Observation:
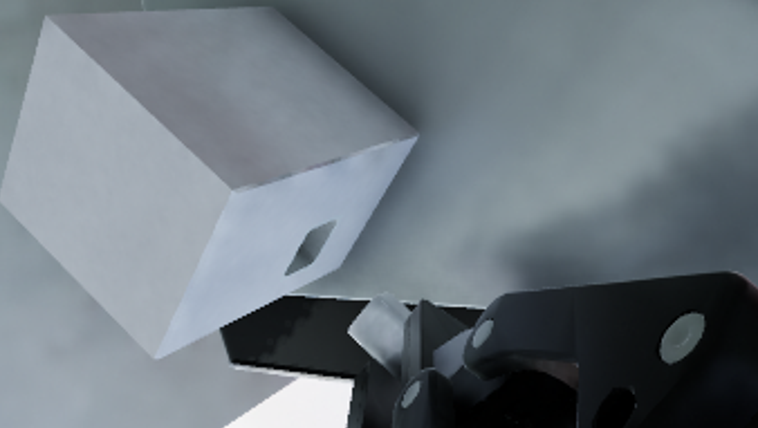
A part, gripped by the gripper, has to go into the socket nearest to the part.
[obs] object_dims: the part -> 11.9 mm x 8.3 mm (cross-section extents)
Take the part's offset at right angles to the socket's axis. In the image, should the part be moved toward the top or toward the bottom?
Top
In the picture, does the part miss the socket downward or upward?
It misses downward in the picture.
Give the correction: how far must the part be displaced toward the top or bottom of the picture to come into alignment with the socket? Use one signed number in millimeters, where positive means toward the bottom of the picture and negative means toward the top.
-2 mm
